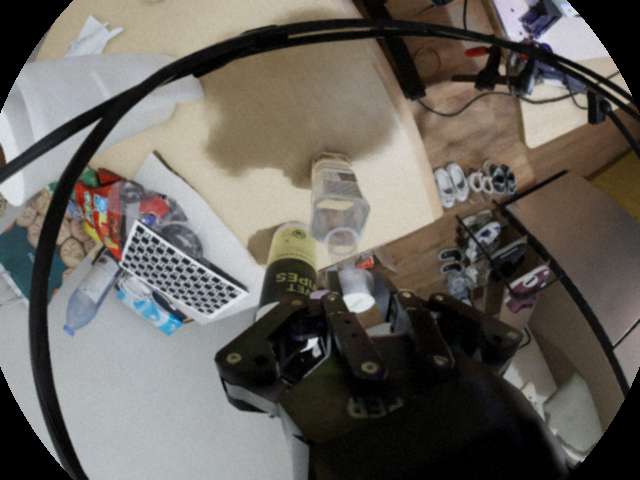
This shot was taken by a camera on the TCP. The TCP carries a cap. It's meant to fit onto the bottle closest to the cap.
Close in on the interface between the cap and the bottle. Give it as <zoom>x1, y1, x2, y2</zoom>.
<zoom>290, 230, 390, 330</zoom>
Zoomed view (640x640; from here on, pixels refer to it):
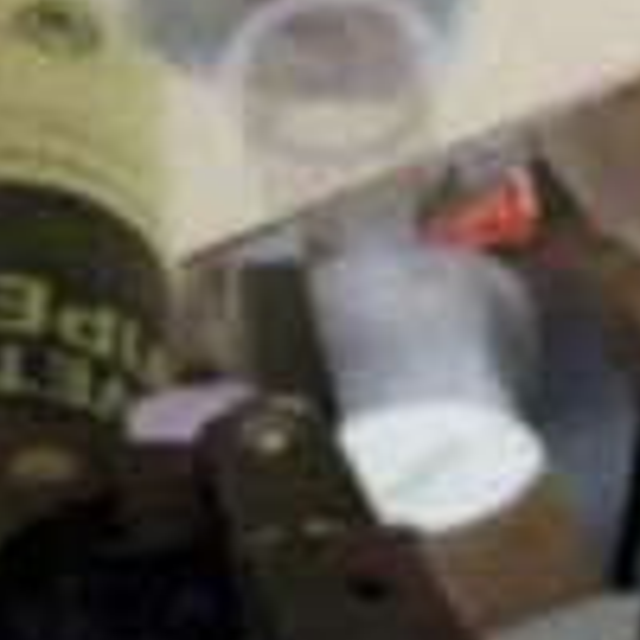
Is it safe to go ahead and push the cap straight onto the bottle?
Not yet. Tilt the cap's tail end 7.4° toward the camera, pivoting on its leading end. Shift the cap 3.2 mm left and 3.3 mm toward the camera. Then slide it straight on.
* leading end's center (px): (394, 323)
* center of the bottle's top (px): (346, 170)
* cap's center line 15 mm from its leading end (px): (409, 427)
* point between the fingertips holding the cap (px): (415, 340)
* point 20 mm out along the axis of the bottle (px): (361, 275)
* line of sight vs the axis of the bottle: 41.1°
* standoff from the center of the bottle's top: 25.7 mm
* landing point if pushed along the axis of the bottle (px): (373, 184)
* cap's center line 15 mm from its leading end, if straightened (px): (407, 417)
